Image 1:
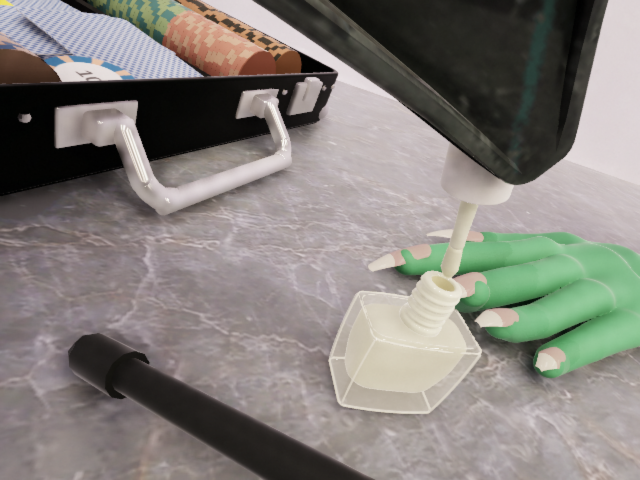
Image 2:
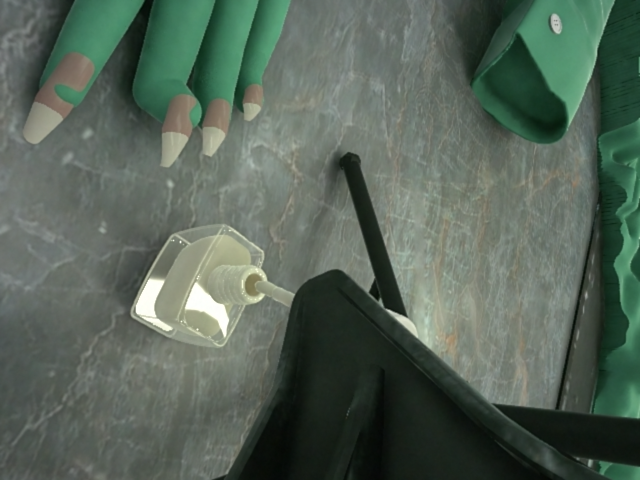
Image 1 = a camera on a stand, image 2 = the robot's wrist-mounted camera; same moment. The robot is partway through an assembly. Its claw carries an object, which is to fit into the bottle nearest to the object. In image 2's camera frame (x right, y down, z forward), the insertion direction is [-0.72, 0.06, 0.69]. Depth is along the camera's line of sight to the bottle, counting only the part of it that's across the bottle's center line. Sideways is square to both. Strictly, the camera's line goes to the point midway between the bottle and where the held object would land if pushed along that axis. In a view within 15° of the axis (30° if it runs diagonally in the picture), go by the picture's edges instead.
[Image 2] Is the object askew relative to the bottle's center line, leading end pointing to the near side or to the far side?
far side
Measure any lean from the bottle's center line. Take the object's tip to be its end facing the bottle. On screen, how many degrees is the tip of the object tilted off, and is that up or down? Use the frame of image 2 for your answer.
15.1°, up
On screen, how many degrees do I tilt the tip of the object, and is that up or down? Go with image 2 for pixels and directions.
15.1°, down
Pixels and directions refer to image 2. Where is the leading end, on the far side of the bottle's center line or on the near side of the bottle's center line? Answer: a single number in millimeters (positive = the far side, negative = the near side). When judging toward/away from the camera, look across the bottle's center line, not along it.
-0.4
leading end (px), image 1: [447, 275]
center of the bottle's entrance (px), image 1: [443, 283]
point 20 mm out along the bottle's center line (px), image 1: [484, 224]
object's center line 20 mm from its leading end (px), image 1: [466, 213]
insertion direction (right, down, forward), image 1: [-0.34, 0.77, 0.53]
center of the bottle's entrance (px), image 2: [254, 285]
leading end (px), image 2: [258, 284]
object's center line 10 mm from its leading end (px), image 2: [276, 293]
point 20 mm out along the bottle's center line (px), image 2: [302, 284]
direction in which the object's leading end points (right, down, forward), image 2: [-0.59, -0.20, 0.78]
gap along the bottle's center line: 2.3 mm
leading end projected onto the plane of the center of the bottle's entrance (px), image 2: [253, 284]
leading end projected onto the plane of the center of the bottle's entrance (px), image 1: [442, 281]
